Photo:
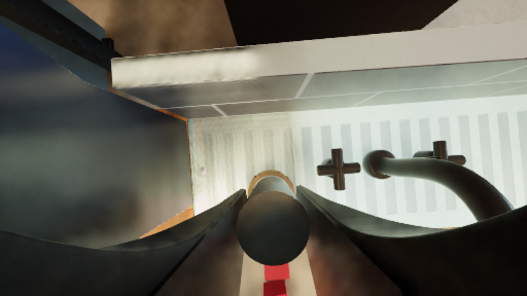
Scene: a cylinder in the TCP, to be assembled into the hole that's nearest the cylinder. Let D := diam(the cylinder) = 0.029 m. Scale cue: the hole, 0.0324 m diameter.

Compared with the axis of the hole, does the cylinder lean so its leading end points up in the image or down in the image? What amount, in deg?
Down, 3 deg
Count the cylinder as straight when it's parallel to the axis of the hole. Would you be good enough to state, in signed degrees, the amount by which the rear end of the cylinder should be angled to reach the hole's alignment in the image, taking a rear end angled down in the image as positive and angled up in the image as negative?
+3°
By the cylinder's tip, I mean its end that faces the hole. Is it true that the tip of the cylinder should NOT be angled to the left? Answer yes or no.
no
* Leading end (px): (271, 194)
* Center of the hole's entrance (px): (271, 194)
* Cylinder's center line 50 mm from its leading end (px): (272, 207)
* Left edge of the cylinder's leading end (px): (253, 194)
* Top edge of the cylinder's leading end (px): (271, 175)
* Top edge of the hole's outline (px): (271, 175)
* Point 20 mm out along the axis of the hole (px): (272, 200)
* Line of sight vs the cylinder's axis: 8 deg
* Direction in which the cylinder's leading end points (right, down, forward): [0.03, 0.07, 1.00]
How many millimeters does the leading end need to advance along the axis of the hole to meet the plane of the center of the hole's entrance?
Hard to tell from nearly end-on: roughly 7 to 26 mm. A side view would help.
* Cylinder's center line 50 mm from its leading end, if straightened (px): (274, 211)
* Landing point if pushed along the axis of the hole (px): (271, 192)
